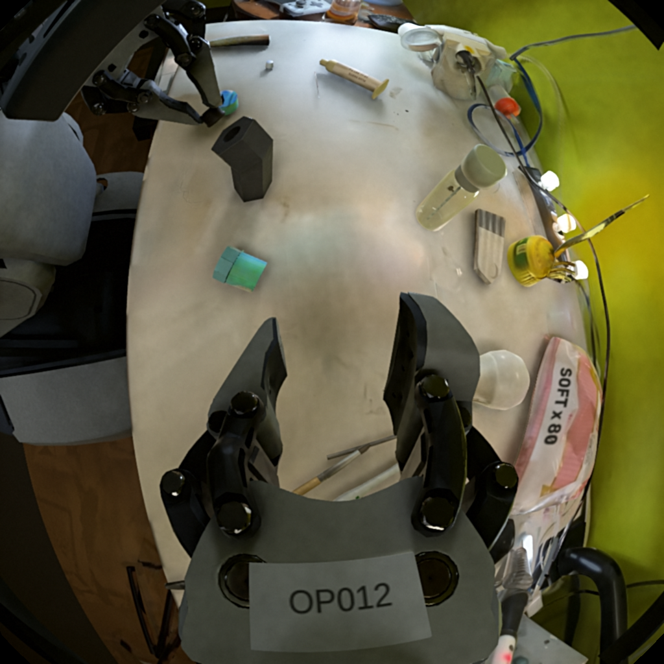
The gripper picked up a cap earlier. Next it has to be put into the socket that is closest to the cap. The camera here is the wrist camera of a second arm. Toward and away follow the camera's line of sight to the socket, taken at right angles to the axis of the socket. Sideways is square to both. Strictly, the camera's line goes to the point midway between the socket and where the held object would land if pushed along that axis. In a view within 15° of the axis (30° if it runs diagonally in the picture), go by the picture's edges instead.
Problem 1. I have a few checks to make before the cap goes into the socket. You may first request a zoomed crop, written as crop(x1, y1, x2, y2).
crop(180, 80, 280, 180)
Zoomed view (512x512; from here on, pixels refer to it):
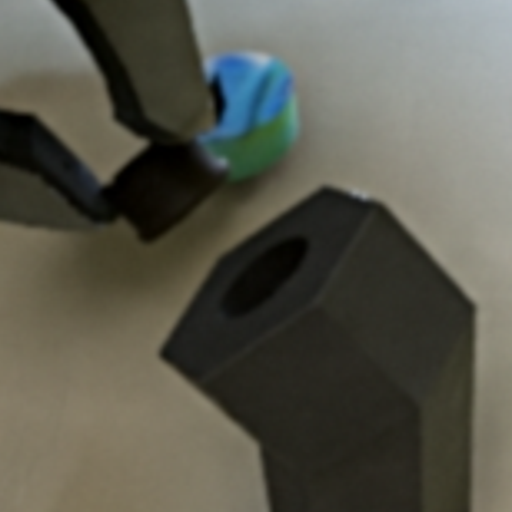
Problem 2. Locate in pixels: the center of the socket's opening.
(263, 277)
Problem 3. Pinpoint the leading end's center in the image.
(189, 207)
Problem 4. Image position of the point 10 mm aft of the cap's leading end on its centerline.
(143, 160)
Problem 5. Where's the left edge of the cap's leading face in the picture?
(145, 246)
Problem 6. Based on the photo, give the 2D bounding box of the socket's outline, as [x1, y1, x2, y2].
[218, 236, 308, 319]
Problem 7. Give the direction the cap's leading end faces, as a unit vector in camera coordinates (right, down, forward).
[0.51, 0.42, 0.75]
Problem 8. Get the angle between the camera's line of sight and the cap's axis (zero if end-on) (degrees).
84
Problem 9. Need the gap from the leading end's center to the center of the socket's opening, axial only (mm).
18
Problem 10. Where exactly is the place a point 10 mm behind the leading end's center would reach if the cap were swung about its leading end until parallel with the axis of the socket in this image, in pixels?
(142, 163)
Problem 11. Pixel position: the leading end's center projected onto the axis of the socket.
(184, 202)
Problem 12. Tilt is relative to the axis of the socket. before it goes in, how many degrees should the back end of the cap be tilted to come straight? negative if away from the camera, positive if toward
+12°
